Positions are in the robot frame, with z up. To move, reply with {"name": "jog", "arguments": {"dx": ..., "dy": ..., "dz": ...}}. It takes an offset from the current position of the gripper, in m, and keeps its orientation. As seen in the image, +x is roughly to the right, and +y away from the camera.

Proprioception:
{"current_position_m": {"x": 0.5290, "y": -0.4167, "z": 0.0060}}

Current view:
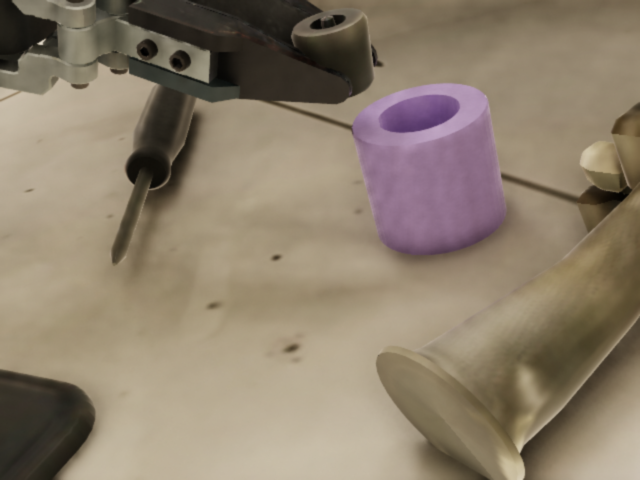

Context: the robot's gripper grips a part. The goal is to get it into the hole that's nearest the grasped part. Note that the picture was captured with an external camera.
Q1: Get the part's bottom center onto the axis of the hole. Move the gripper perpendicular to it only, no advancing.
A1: {"name": "jog", "arguments": {"dx": 0.0182, "dy": 0.0030, "dz": 0.0000}}
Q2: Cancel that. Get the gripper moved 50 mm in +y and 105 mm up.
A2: {"name": "jog", "arguments": {"dx": 0.0000, "dy": 0.0500, "dz": 0.1050}}
